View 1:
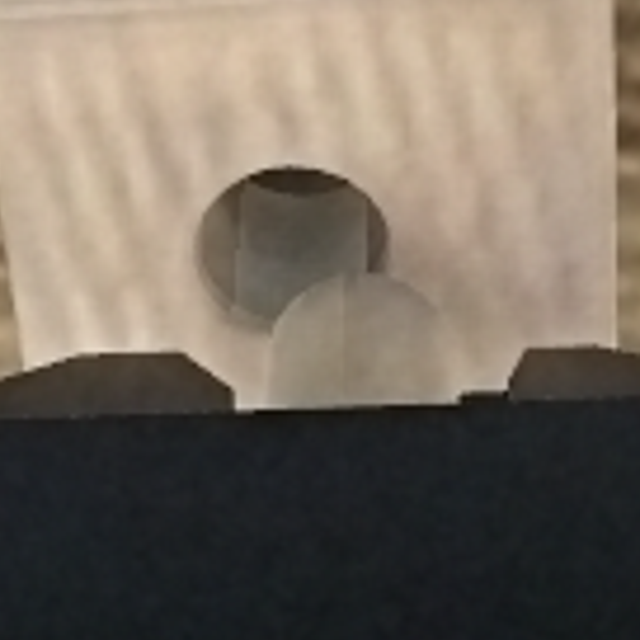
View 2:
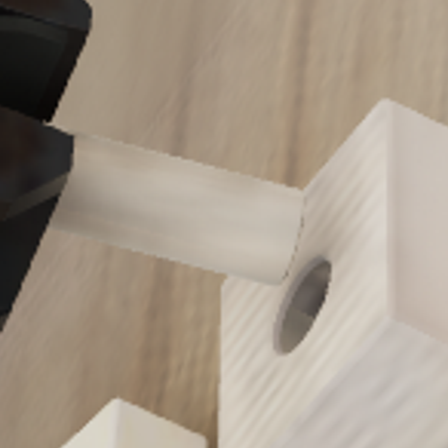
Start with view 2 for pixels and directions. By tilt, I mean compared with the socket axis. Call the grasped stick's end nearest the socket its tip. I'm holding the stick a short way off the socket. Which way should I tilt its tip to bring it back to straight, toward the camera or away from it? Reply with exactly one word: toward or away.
away
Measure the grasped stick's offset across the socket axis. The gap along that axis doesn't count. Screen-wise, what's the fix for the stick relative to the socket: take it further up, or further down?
Take it further down on the screen.
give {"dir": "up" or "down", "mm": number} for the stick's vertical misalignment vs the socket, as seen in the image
{"dir": "up", "mm": 5.1}
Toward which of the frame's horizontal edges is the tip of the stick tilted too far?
Toward the top edge
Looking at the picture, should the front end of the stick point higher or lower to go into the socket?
lower
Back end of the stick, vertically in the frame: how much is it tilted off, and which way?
10°, down
